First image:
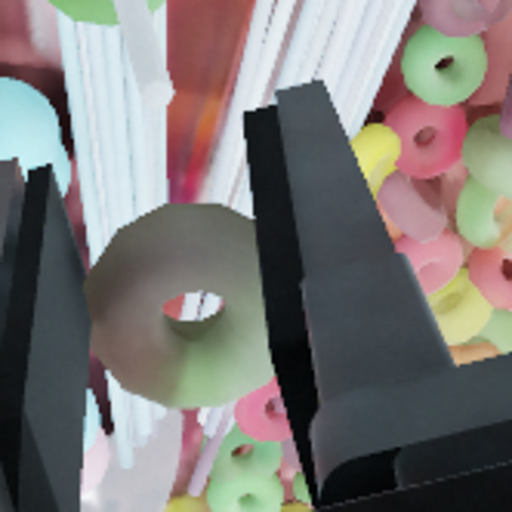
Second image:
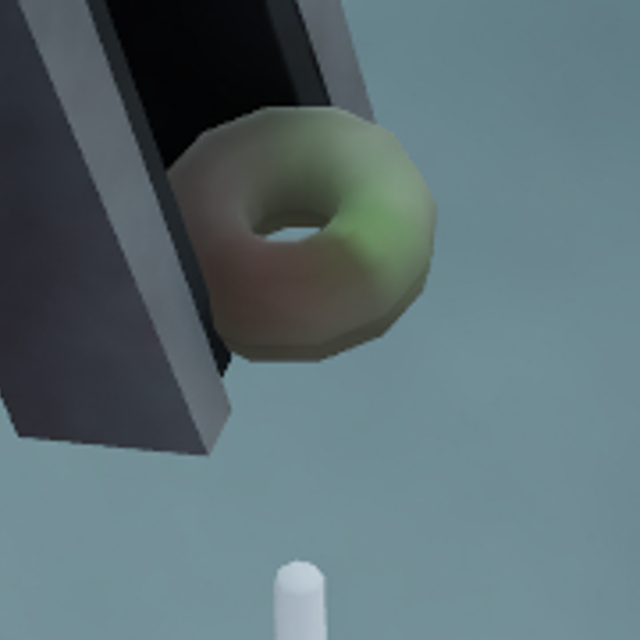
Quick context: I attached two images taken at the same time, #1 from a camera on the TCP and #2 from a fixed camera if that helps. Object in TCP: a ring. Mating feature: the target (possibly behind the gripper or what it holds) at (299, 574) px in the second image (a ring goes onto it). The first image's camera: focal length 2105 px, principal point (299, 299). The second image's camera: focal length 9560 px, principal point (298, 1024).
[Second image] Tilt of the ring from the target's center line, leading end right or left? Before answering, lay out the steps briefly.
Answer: Leading end at (298, 276)
10 mm back along its center line: (283, 165)
If it were straight, that would be at (297, 156)
The difference has a component of 13.9 px left
At about 16.11 px/mm, that's 13.9 / 16.11 = 0.9 mm
Its tail end leans asin(0.9 / 10) = 5° that way, so its leading end points right
Answer: right

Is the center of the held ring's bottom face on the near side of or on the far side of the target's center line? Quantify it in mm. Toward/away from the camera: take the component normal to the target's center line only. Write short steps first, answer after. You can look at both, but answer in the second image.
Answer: The second image: leading end at (298, 276), target at (299, 574)
The first image: leading end at (190, 281), target at (158, 95)
Let g be the gap along the axis, d the offset away from the second image's camera, and s the offset to the right in the second image
s ≈ 0.3 mm
In the second image it looks 18.8 mm out along the axis: 0.72 g + 0.69 d = 18.8
In the first image it looks -2.3 mm across the axis (right is positive): 0.93 d + 0.36 s = -2.3
Solving: g = 28.6 mm, d = -2.6 mm
Answer: 2.6 mm to the near side

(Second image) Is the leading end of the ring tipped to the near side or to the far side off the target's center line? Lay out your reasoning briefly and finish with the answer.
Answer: If it were straight, the ring would be seen about 48° from end-on
It's seen about 44° from end-on
Its tail end leans 48 - 44 = 4° to the near side, so its leading end points to the far side
Answer: far side
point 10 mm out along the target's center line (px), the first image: (175, 149)
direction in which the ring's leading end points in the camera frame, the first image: [-0.10, -0.55, 0.83]
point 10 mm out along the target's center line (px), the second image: (297, 463)
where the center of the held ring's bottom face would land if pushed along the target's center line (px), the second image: (304, 601)
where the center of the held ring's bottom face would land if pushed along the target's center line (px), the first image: (138, 112)
